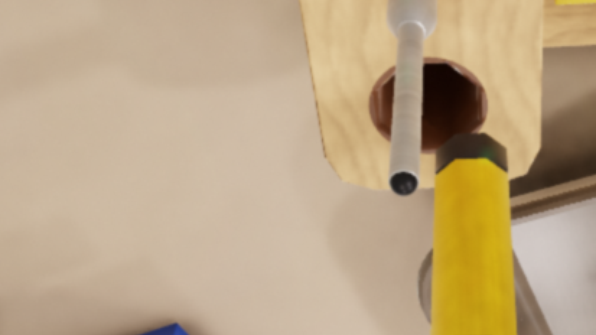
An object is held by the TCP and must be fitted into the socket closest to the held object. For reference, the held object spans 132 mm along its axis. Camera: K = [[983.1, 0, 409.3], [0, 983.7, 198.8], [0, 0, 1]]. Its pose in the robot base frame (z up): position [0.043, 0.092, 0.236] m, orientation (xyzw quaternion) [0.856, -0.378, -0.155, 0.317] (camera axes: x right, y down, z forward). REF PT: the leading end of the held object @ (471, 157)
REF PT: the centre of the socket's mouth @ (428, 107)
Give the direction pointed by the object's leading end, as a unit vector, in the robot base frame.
[0.03, 0.02, -1.00]
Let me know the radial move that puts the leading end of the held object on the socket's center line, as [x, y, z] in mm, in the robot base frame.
[-8.6, 3.3, 0.0]
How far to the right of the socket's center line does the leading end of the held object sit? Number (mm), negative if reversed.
8
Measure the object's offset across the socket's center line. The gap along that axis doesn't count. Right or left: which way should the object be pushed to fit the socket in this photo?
It should be pushed to the left.
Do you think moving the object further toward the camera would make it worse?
Yes
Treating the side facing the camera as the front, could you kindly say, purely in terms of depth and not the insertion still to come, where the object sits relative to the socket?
In front of it
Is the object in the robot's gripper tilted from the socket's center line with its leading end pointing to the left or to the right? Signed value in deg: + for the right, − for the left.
1
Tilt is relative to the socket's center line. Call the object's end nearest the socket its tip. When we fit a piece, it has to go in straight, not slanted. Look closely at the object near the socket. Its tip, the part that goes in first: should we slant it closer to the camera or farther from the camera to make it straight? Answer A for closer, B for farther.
B
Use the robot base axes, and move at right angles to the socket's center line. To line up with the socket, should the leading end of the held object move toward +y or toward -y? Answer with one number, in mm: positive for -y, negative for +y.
-3
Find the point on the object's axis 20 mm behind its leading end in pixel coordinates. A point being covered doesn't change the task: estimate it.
(472, 233)
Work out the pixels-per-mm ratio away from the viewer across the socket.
4.0
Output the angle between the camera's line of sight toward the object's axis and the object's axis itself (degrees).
41°
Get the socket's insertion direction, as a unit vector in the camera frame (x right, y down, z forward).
[0.03, -0.66, 0.75]
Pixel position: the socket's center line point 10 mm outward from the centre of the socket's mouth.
(427, 137)
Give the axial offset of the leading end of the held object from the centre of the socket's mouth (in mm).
21 mm
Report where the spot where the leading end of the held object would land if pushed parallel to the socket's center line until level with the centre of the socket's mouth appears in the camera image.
(469, 90)
